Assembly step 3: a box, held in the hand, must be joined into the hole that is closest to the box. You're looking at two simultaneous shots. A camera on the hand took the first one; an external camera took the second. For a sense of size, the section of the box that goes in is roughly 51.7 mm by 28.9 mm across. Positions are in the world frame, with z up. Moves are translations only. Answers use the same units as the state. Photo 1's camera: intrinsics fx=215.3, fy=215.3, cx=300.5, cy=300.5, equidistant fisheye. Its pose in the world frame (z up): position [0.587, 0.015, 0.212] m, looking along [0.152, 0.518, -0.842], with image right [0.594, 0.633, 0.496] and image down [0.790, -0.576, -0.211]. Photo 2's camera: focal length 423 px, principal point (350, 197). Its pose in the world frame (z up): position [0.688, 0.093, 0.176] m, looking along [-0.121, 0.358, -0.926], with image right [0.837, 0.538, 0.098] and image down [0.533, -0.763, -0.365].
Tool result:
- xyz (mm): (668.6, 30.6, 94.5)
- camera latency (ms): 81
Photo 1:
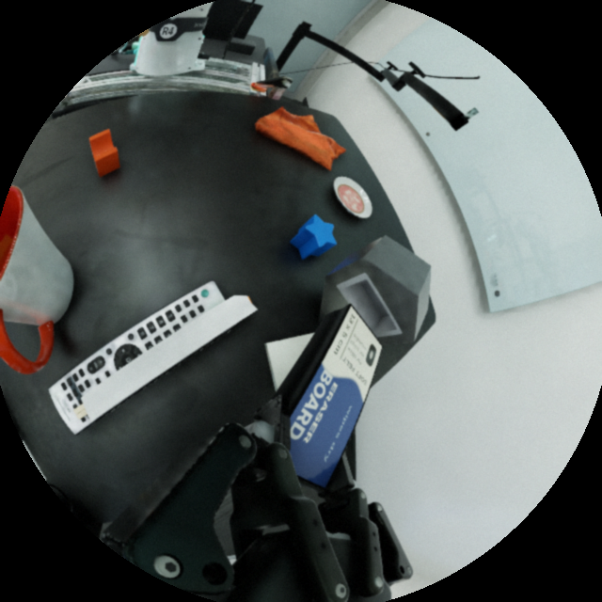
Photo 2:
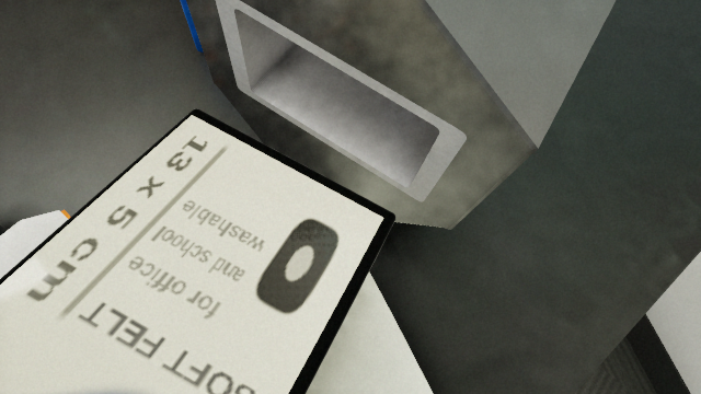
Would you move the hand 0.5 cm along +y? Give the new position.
(668.6, 35.6, 94.5)
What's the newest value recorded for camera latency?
81 ms
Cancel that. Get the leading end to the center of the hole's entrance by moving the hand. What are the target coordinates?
(664.6, 54.2, 99.6)
